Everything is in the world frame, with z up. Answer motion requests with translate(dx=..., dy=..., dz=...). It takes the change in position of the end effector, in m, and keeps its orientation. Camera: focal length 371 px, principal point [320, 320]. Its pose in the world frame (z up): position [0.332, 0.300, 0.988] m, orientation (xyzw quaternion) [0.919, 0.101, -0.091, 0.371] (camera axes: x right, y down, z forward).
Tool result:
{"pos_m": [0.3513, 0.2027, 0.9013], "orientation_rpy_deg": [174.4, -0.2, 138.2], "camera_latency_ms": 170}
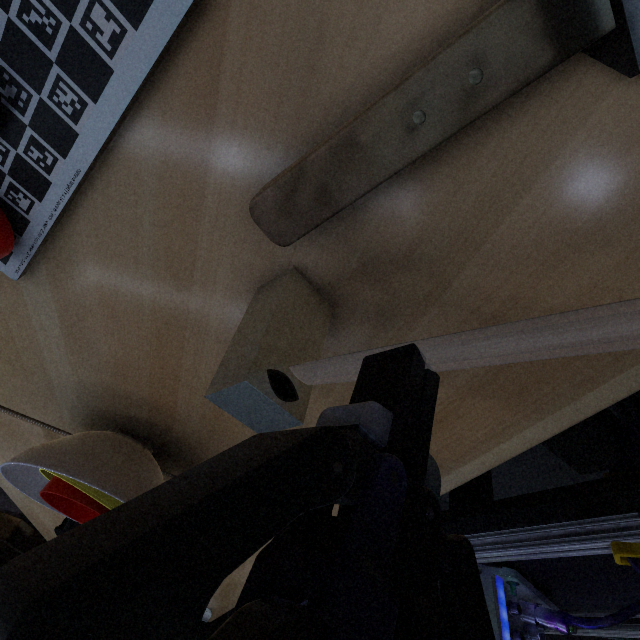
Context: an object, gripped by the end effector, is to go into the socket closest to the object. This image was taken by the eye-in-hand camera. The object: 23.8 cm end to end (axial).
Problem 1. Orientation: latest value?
[174.4, -0.2, 138.2]
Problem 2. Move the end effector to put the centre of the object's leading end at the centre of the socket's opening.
translate(dx=-0.0049, dy=0.0002, dz=0.0078)
